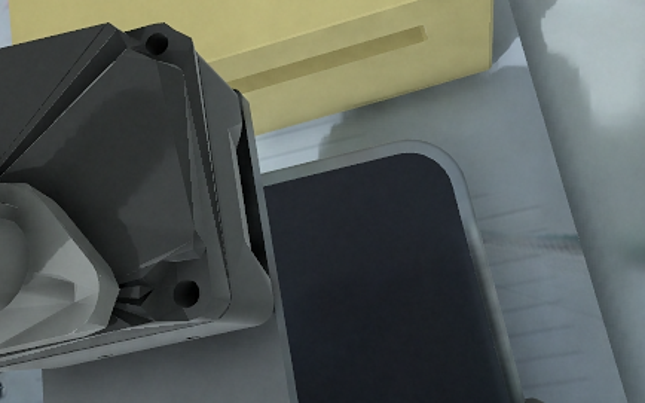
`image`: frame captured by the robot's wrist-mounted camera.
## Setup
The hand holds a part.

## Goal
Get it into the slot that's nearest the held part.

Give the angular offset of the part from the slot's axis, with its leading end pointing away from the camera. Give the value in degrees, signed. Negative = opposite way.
-4

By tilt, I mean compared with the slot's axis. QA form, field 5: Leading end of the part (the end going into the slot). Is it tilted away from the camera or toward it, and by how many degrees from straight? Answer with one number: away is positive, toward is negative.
-4°

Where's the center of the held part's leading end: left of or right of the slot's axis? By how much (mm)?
Left, 0.4 mm

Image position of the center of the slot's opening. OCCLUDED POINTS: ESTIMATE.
[291, 71]

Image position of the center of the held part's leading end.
[310, 164]

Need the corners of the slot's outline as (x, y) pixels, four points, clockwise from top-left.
[154, 103], [424, 24], [428, 40], [171, 114]

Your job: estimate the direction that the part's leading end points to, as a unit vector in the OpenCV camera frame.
[-0.21, -0.94, 0.26]

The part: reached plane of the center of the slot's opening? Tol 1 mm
No

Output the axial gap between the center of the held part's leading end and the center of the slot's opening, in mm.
27.5 mm

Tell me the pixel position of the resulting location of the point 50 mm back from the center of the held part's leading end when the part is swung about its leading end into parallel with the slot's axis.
[352, 358]

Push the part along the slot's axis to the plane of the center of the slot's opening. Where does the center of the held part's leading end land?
[289, 71]
